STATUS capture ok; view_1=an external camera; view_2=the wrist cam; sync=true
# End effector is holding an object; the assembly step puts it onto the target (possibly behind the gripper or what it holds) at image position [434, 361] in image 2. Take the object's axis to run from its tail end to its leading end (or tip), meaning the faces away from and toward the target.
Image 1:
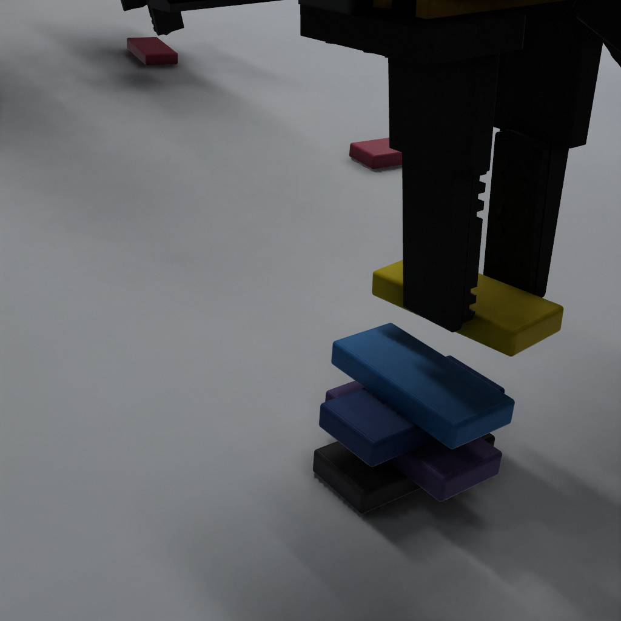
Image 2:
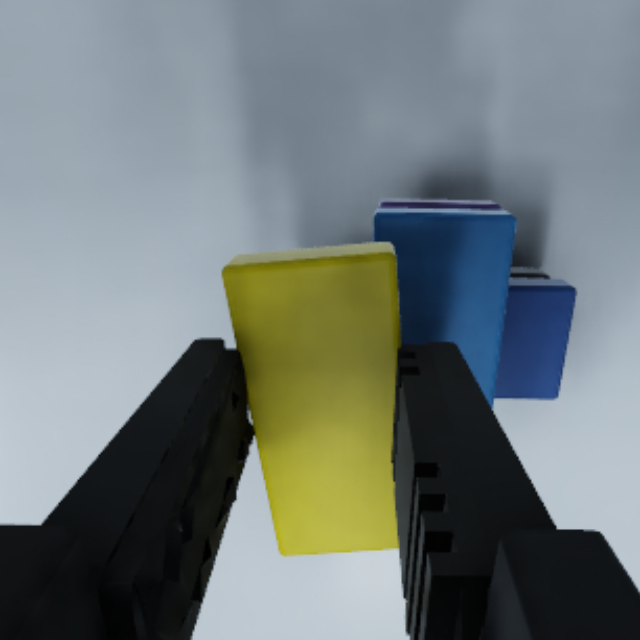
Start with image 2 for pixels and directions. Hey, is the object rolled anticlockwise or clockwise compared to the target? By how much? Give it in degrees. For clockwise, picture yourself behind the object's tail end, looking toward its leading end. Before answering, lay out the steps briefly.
Across its leading end, its midline runs from [261, 408] to [402, 397]
Matched to the target, that would run from [260, 401] to [402, 404]
So it's rolled about 6° anticlockwise
Answer: anticlockwise, 6°
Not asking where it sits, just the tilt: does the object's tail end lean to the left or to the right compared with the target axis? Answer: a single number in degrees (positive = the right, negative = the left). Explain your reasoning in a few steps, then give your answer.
Leading end at [331, 402]
10 mm back along its center line: [327, 442]
If it were straight, that would be at [325, 438]
The difference has a component of 1.6 px to the right
At about 8.21 px/mm, that's 1.6 / 8.21 = 0.2 mm
Its tail end leans asin(0.2 / 10) = 1° that way, so its leading end points to the left
Answer: 1
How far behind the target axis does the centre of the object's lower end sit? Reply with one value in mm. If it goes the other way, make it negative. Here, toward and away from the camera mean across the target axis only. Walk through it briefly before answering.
Image 2: leading end at [331, 402], target at [434, 361]
Image 1: leading end at [462, 312], target at [420, 368]
Let g be the gap along the axis, d the offset away from image 2's camera, and s the offset to the right in image 2
s ≈ -15.0 mm
In image 2 it looks 1.8 mm out along the axis: 0.38 g + 0.9 d + 0.22 s = 1.8
In image 1 it looks 14.7 mm out along the axis: 0.86 g + 0.32 d - 0.4 s = 14.7
Solving: g = 9.5 mm, d = 1.7 mm
Answer: 1.7
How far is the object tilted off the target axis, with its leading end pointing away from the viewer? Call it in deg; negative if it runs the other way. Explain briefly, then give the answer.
Leading end at [331, 402]
10 mm back along its center line: [327, 442]
If it were straight, that would be at [325, 438]
The difference has a component of 3.4 px away from the viewer
At about 7.19 px/mm, that's 3.4 / 7.19 = 0.5 mm
Its tail end leans asin(0.5 / 10) = 3° that way, so its leading end points toward the viewer
Answer: -3
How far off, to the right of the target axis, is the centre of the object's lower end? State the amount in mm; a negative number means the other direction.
-15.0
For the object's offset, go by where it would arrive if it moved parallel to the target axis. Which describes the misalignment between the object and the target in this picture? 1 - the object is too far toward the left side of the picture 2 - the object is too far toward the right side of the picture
1
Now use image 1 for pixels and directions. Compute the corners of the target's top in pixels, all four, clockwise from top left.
[330, 340], [391, 320], [518, 399], [455, 426]
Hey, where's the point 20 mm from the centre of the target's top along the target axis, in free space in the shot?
[430, 292]
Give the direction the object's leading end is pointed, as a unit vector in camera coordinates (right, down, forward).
[-0.02, 0.89, 0.45]
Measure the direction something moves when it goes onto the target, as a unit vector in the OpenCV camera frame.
[-0.06, 0.88, 0.47]
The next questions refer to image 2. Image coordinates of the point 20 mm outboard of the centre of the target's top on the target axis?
[451, 424]
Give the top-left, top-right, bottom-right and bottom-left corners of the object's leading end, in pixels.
[231, 253], [393, 239], [410, 519], [284, 528]
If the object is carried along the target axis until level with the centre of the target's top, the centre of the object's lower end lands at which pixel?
[336, 375]
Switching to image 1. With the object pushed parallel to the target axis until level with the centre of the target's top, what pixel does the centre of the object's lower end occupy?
[457, 347]
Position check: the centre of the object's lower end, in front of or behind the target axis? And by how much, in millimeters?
behind, 12.9 mm
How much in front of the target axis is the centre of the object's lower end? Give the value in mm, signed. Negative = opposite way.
-12.9
